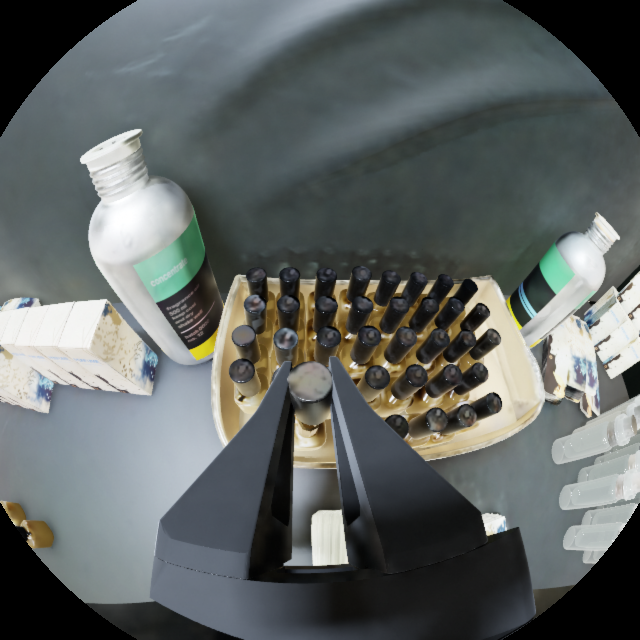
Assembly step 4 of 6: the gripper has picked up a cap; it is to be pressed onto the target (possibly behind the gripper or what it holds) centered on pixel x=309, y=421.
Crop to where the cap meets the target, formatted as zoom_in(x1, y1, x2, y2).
zoom_in(270, 360, 370, 460)
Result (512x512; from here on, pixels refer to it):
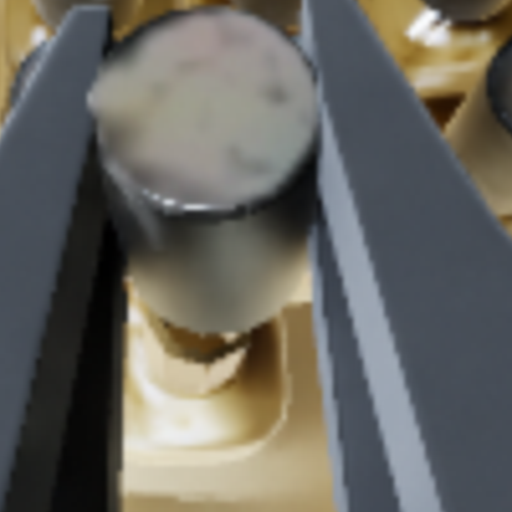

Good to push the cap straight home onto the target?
Not yet. Swing the cap's rear end 5 degrees right and 5 degrees down in the image, pivoting on its bottom. Then push it straight on.

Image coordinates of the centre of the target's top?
(201, 312)

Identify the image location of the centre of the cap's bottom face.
(216, 249)

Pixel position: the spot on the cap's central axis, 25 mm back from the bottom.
(208, 132)

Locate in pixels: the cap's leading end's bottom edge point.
(215, 337)

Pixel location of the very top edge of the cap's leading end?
(217, 164)

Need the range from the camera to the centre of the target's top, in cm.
14.1 cm

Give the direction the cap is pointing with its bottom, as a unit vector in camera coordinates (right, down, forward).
[0.00, 0.62, 0.78]

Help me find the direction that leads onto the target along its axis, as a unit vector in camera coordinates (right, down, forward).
[-0.08, 0.55, 0.83]

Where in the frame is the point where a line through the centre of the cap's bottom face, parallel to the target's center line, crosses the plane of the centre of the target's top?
(201, 312)
